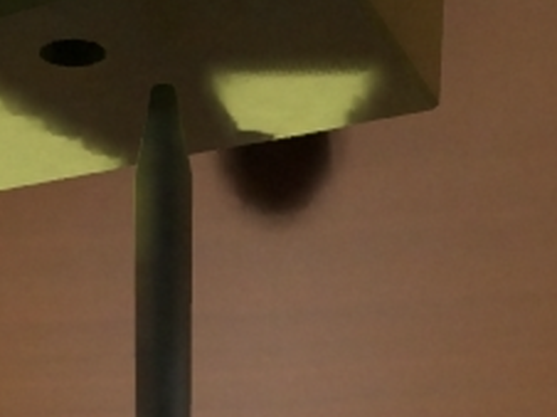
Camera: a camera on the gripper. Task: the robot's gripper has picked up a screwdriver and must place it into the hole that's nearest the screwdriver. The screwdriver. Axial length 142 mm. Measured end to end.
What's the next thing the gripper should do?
Move the screwdriver 7.3 mm left. Then slide it straight in.
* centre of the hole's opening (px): [72, 53]
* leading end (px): [163, 88]
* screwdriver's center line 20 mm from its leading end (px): [162, 343]
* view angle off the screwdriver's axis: 70 degrees
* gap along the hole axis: 2.7 mm
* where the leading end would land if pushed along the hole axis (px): [162, 52]
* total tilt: 1 degree
